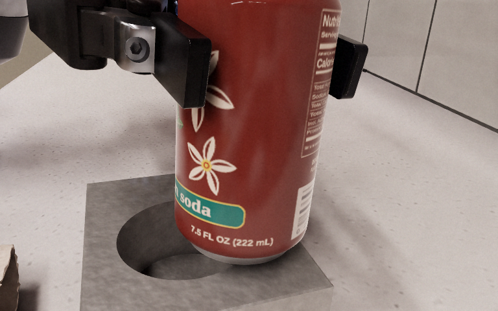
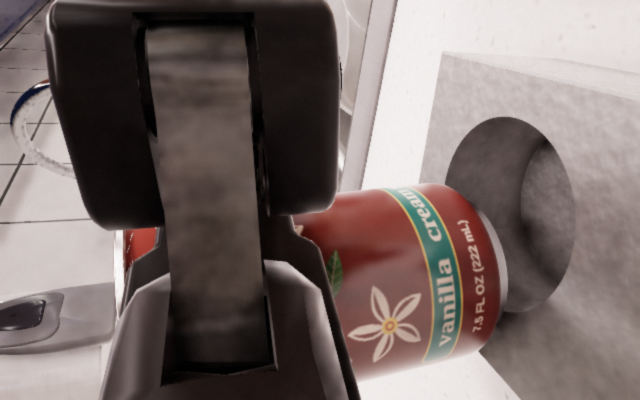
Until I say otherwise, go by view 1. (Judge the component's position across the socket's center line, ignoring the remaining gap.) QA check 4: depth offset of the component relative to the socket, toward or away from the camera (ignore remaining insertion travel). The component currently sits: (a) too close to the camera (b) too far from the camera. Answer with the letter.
a
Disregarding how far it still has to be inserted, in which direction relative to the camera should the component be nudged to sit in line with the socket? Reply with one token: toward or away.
away
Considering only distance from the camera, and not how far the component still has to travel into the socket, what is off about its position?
It is too close to the camera
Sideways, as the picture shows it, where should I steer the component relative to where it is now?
Further left
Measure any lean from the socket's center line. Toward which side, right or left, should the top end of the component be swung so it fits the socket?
left
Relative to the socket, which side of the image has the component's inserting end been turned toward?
Left
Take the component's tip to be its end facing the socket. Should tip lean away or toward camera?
away
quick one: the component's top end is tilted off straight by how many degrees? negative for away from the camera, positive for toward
-2°
